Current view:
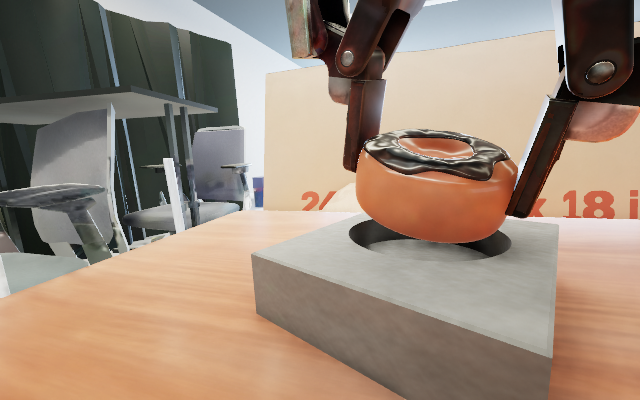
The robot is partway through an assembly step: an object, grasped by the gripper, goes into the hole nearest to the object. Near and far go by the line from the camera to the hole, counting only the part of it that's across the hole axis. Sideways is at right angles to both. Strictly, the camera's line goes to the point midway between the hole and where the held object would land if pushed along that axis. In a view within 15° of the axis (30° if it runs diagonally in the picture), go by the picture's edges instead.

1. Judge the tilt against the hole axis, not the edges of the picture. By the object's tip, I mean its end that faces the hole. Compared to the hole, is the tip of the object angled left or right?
Left.

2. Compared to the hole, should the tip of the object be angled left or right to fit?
Right.

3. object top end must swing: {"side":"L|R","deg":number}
{"side":"L","deg":10}

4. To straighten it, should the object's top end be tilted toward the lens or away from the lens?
Away from the lens, 17 degrees.

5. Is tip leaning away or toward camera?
away
